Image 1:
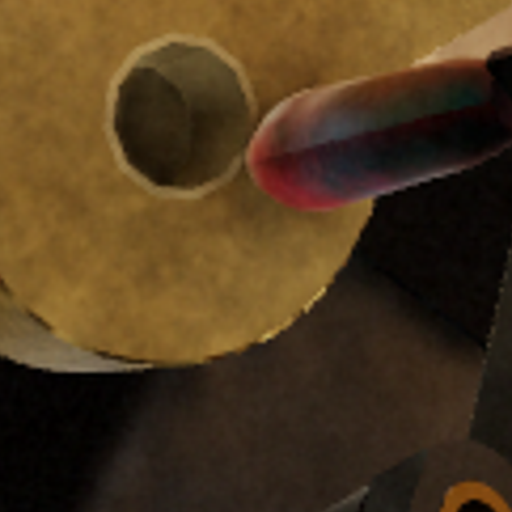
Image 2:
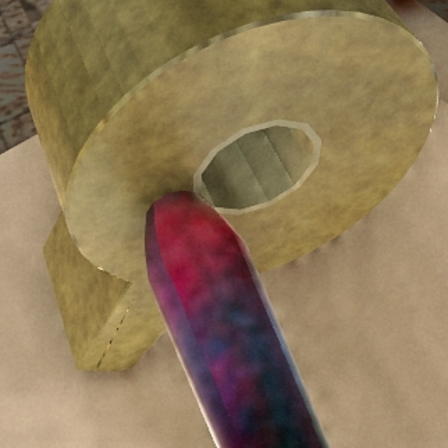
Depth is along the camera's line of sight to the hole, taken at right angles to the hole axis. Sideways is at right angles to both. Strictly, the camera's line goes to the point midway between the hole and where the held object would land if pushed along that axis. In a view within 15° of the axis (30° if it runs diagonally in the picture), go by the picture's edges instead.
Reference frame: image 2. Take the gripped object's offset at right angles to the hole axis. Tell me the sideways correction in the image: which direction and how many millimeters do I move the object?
Right, 15.4 mm
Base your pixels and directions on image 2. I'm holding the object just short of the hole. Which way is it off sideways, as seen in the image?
Left.
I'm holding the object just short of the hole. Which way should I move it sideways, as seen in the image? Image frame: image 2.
Right.
